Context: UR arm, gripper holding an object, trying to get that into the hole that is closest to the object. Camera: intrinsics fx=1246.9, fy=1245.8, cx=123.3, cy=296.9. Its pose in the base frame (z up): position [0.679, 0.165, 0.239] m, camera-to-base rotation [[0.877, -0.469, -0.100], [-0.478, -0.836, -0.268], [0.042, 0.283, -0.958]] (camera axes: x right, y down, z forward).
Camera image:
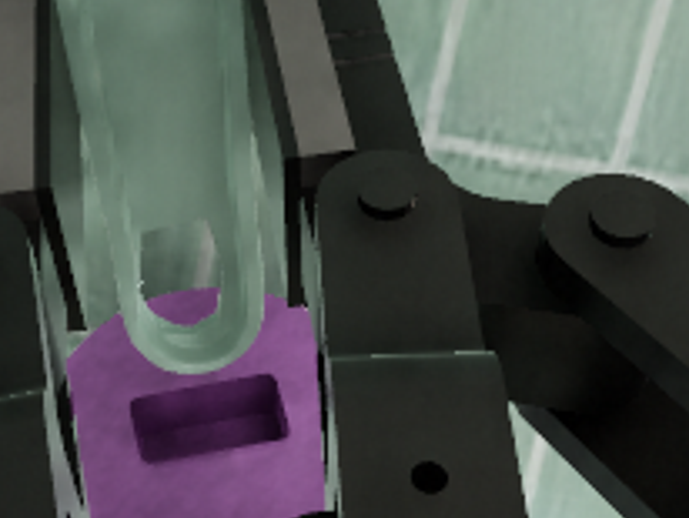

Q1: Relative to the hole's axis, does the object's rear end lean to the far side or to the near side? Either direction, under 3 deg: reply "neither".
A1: far side

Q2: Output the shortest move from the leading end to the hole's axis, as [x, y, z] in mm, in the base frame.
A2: [0.2, -0.1, 0.1]

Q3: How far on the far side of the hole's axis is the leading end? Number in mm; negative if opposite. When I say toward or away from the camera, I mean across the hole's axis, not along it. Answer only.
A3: 0.0

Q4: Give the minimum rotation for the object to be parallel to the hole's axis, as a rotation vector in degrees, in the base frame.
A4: [4, -1, 0]

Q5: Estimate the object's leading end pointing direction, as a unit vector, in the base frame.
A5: [-0.27, -0.83, -0.49]

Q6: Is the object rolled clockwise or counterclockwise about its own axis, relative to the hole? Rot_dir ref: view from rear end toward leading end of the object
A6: clockwise

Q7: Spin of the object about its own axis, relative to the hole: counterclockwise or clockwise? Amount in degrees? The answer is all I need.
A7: clockwise, 5 deg

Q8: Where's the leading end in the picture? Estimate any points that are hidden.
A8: [198, 356]

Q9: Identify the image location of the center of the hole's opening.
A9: [208, 417]

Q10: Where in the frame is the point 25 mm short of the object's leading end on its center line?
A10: [181, 238]

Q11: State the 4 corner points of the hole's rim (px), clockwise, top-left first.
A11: [128, 398], [274, 371], [292, 437], [139, 466]

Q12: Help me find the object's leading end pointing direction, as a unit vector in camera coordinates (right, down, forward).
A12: [0.14, 0.68, 0.72]

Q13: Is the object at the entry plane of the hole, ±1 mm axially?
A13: no

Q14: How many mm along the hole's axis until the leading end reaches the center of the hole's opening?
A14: 16.7 mm

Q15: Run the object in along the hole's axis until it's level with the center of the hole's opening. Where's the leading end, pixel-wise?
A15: [206, 417]
